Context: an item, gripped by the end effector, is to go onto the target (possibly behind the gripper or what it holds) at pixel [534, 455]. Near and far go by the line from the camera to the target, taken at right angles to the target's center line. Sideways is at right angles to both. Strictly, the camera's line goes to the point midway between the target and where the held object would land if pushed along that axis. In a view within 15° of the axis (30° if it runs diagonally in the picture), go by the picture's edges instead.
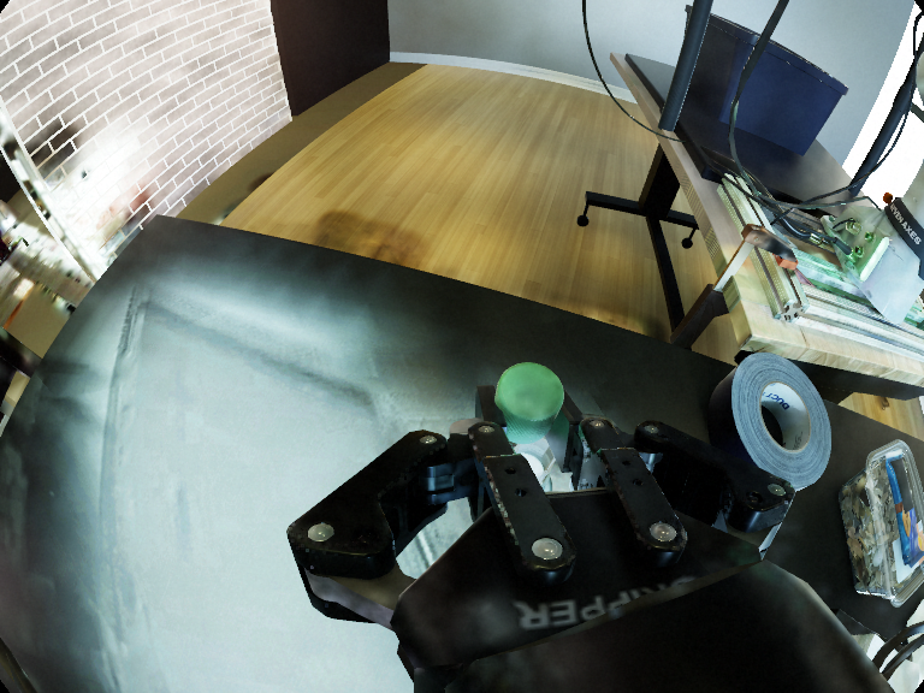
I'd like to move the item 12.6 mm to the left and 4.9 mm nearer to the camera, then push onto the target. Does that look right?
No. That move goes the wrong way. Swing the item's tail end 2 deg nearer to the camera, pivoting on its leading end. Move the item 12.6 mm to the right and 4.9 mm nearer to the camera. Then push it straight on.

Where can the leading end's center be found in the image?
[522, 416]

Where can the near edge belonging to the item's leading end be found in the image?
[508, 441]

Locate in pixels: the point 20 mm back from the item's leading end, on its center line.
[530, 393]

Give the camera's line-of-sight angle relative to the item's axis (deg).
27 deg

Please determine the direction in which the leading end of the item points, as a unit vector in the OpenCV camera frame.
[-0.03, 0.58, 0.81]

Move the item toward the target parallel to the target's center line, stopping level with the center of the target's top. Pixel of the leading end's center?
[514, 434]

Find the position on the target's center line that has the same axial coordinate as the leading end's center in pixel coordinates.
[544, 439]

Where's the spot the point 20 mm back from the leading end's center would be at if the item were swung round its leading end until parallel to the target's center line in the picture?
[530, 395]

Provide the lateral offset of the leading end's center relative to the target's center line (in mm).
13.5 mm
